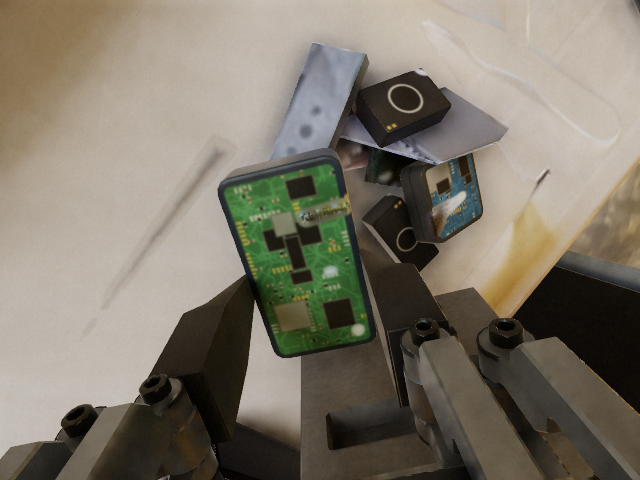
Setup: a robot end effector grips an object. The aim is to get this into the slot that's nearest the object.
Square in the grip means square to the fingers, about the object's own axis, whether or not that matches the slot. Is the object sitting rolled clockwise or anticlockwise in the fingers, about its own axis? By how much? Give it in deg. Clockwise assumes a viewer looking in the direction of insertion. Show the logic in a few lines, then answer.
Across its leading end, its midline runs from [282, 348] to [372, 331]
Square in the fingers, that would run from [282, 349] to [372, 330]
So it's rolled about 2° clockwise
Answer: 2 degrees clockwise
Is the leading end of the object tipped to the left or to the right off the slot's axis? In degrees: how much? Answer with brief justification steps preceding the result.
Leading end at [327, 340]
50 mm back along its center line: [294, 224]
If it were straight, that would be at [293, 224]
The difference has a component of 0.7 px to the right
At about 2.93 px/mm, that's 0.7 / 2.93 = 0.2 mm
Its tail end leans asin(0.2 / 50) = 0° that way
Answer: 0 degrees
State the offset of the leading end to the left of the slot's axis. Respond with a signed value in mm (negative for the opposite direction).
12.5
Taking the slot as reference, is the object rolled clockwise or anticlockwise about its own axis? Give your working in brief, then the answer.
Across its leading end, its midline runs from [282, 348] to [372, 331]
Matched to the slot, that would run from [282, 350] to [372, 329]
So it's rolled about 2° clockwise
Answer: Clockwise
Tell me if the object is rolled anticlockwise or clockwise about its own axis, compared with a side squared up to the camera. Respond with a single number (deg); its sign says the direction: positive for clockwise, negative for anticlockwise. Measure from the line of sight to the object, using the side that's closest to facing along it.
9
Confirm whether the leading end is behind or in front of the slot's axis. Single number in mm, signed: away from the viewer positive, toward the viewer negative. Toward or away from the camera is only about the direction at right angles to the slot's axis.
23.9
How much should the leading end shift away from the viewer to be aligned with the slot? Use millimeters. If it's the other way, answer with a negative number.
-23.9
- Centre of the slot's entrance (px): [382, 419]
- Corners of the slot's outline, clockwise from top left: [325, 412], [432, 389], [448, 425], [328, 451]
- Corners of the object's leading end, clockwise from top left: [283, 337], [370, 319], [375, 343], [280, 361]
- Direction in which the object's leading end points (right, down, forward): [0.23, 0.89, 0.39]
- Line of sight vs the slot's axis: 40 degrees
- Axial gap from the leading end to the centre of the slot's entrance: 21.1 mm
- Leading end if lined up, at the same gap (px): [372, 374]
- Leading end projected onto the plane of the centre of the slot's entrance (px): [338, 379]
